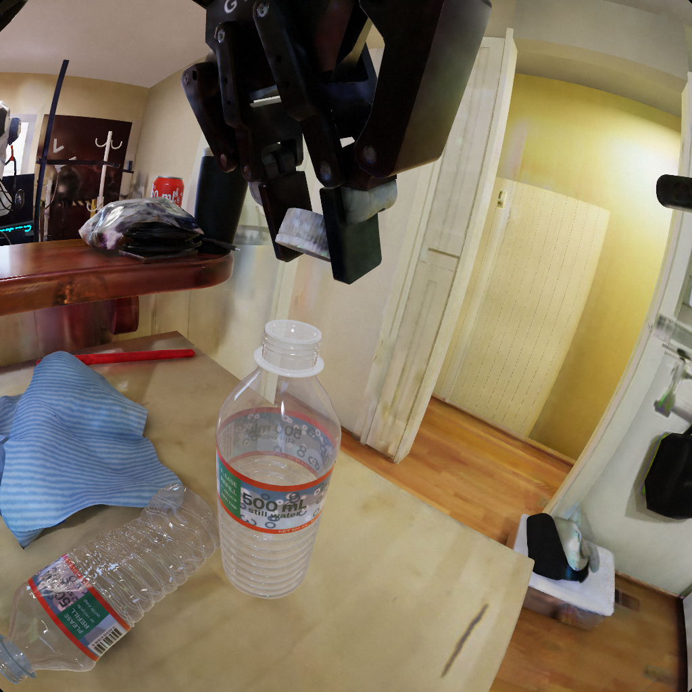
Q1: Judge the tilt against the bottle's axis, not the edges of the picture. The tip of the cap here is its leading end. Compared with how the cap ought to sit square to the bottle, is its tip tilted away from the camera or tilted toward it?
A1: Toward it
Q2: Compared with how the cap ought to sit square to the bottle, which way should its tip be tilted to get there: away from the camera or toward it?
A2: Away from the camera
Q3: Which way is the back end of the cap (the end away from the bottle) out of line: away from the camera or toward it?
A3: Away from the camera
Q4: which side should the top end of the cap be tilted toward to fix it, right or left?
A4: left
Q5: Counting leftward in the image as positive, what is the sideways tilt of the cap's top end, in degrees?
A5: -9.3°
